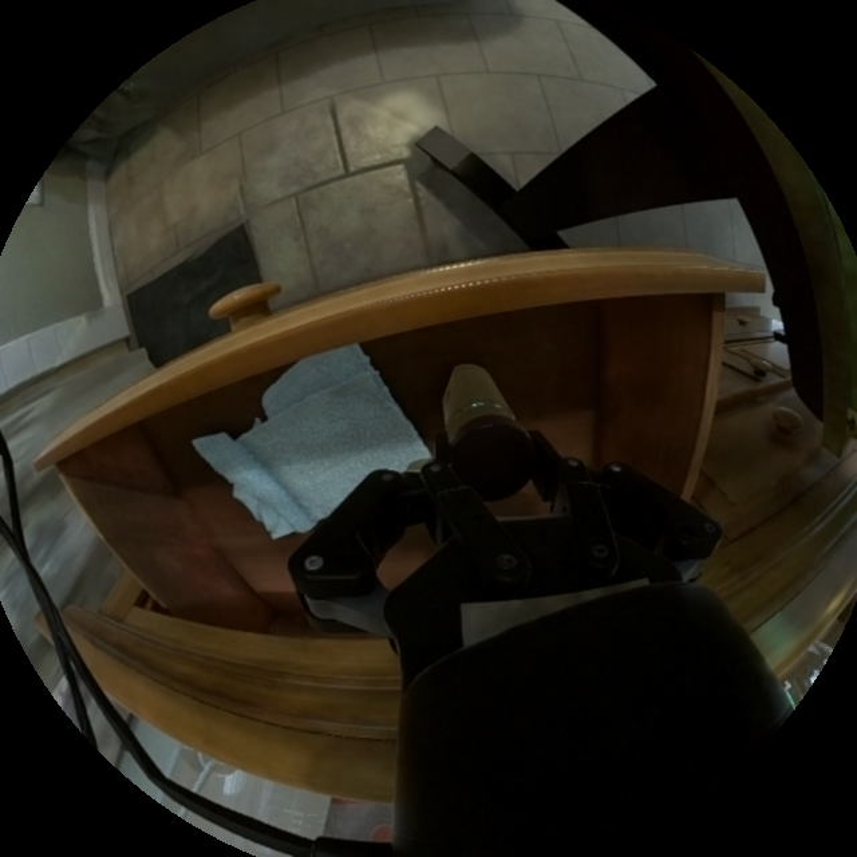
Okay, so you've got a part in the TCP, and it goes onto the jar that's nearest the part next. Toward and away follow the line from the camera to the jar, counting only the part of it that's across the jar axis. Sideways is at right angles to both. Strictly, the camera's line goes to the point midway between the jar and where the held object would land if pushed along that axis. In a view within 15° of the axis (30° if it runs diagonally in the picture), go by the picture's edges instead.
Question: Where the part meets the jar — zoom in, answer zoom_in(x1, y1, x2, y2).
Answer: zoom_in(410, 370, 550, 510)
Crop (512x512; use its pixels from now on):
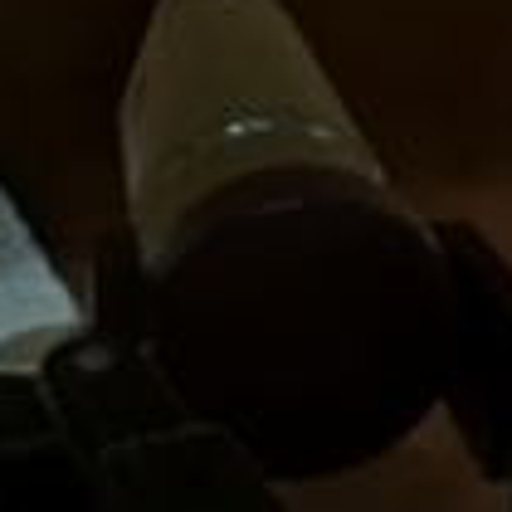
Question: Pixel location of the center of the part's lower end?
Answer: [290, 307]
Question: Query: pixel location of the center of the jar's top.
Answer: [280, 278]
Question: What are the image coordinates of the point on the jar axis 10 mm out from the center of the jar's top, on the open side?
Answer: [292, 314]
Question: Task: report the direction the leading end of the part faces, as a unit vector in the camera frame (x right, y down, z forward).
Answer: [0.00, -0.42, 0.91]
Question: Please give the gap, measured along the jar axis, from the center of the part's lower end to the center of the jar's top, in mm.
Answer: 9.4 mm
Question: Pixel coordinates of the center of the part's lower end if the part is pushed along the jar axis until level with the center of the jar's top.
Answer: [279, 273]
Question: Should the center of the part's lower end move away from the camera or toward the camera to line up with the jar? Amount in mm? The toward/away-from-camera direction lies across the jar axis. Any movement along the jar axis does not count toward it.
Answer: Away, 0.8 mm
